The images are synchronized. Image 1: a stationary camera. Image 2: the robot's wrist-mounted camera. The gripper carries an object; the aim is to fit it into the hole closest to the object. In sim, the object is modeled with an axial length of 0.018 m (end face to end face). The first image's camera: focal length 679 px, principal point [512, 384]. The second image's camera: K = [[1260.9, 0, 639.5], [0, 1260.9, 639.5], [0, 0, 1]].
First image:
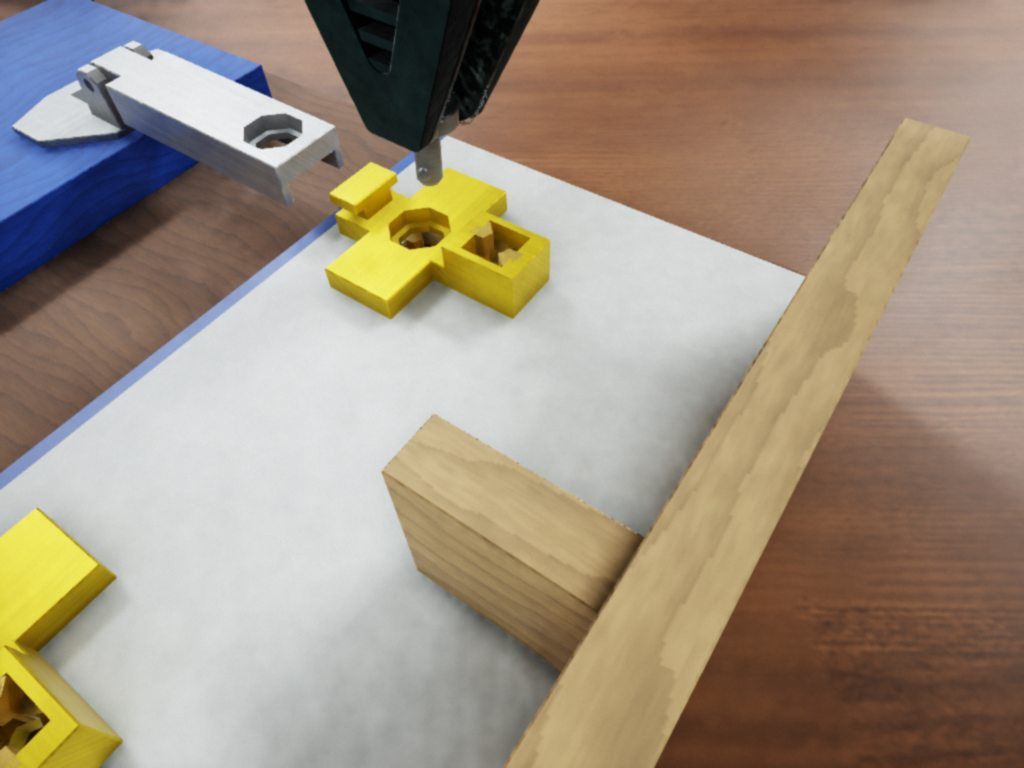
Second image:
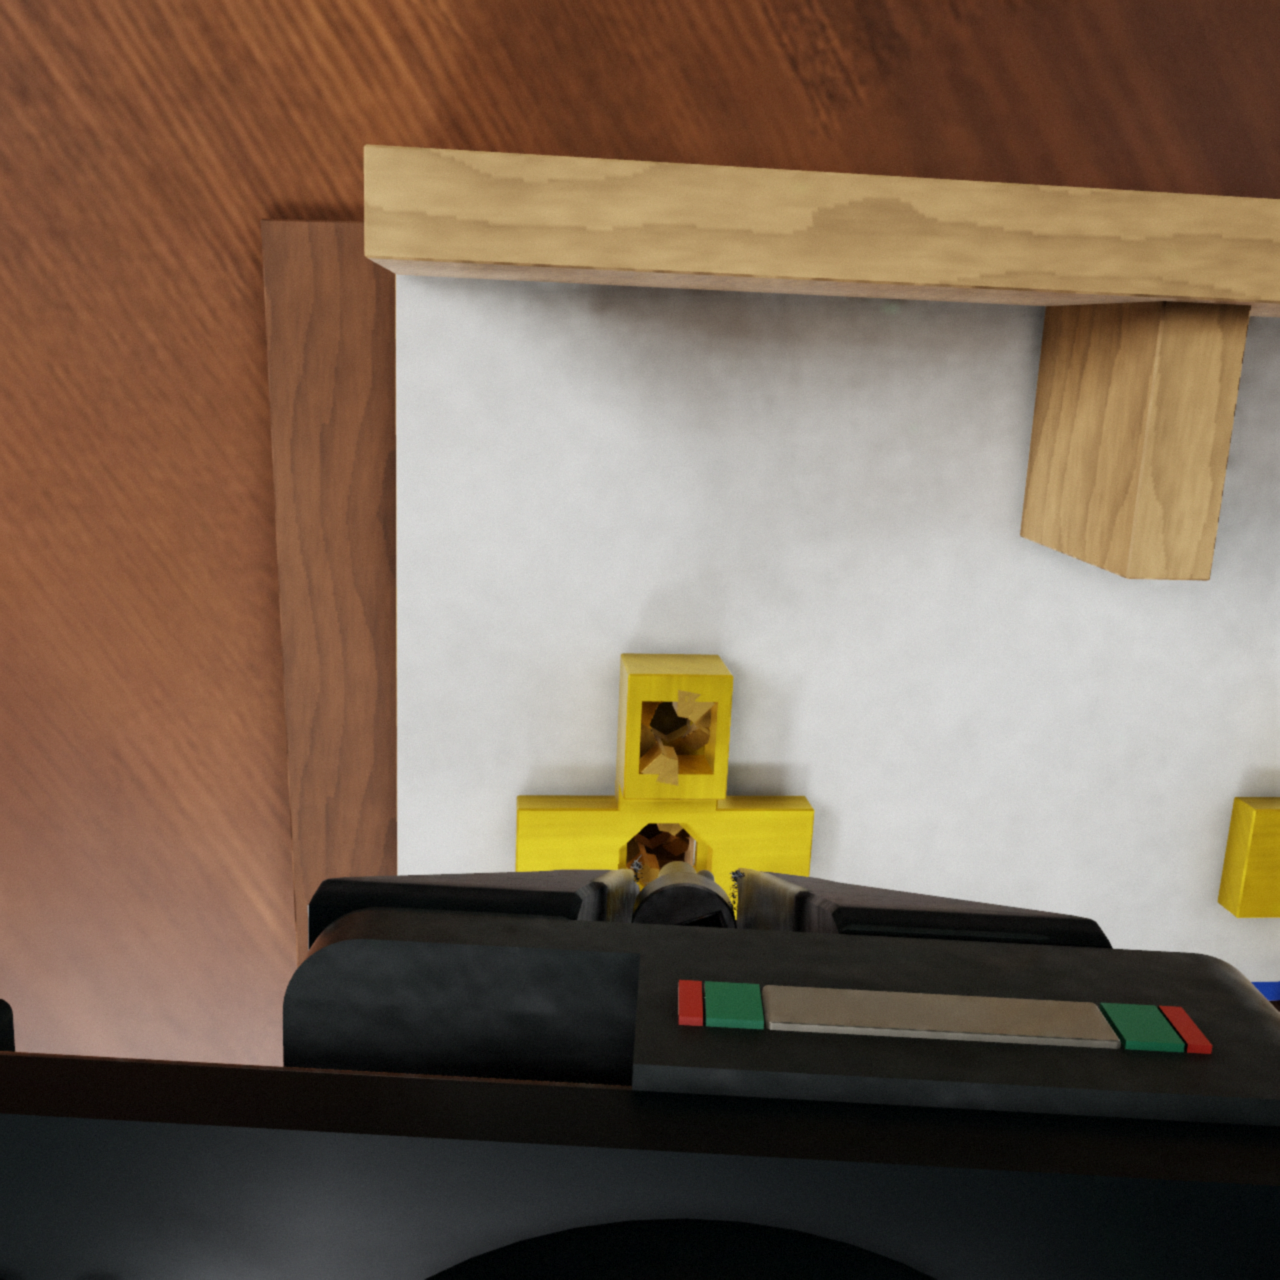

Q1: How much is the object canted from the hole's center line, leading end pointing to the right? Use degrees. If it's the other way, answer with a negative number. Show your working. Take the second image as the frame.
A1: Leading end at [677, 875]
10 mm back along its center line: [680, 905]
If it were straight, that would be at [687, 905]
The difference has a component of 6.5 px to the left
At about 7.12 px/mm, that's 6.5 / 7.12 = 0.9 mm
Its rear end leans asin(0.9 / 10) = 5° that way, so its leading end points to the right
Final answer: +5
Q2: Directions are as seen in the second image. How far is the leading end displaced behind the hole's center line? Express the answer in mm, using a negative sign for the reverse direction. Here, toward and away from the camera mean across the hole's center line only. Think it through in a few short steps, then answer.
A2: The second image: leading end at [677, 875], hole at [665, 867]
The first image: leading end at [430, 182], hole at [419, 228]
Let g be the gap along the axis, d the offset away from the second image's camera, and s the offset to the right in the second image
s ≈ 1.4 mm
In the second image it looks 1.7 mm out along the axis: 0.42 g + 0.91 d - 0.01 s = 1.7
In the first image it looks 9.8 mm out along the axis: 0.77 g + 0.29 d - 0.57 s = 9.8
Solving: g = 15.8 mm, d = -5.4 mm
Final answer: -5.4
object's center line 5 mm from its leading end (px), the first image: [428, 162]
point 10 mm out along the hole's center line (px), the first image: [413, 195]
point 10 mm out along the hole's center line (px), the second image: [673, 894]
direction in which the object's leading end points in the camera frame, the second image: [-0.02, -0.25, 0.97]
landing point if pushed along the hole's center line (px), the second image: [663, 834]
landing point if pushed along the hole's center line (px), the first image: [438, 235]
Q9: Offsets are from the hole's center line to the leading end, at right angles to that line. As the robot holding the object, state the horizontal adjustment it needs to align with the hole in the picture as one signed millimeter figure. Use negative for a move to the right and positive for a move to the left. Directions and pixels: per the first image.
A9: +4.3 mm
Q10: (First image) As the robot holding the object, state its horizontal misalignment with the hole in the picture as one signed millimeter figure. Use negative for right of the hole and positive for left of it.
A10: -4.3 mm
